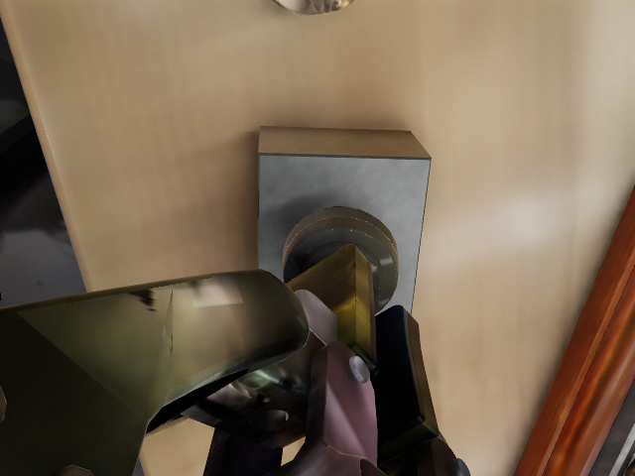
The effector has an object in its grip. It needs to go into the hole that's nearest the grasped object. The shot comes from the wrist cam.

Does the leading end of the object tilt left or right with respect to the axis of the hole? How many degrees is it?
Right, 6°
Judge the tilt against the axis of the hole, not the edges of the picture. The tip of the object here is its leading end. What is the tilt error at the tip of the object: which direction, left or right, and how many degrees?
Right, 6°
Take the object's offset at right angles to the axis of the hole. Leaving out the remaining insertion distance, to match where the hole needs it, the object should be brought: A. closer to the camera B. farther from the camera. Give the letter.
B
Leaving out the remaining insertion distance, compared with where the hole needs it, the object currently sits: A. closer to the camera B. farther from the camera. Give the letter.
A
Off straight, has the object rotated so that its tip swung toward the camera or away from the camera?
Toward the camera
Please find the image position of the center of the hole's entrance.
(338, 257)
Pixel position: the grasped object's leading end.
(340, 259)
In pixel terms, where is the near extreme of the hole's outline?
(327, 207)
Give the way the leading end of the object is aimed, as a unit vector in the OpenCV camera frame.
[0.03, -0.47, 0.88]
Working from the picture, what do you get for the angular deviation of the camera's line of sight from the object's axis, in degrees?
30°
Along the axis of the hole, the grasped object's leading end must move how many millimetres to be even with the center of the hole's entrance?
16.6 mm
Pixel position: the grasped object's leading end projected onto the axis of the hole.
(344, 283)
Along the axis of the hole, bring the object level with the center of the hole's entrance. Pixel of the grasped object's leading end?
(334, 234)
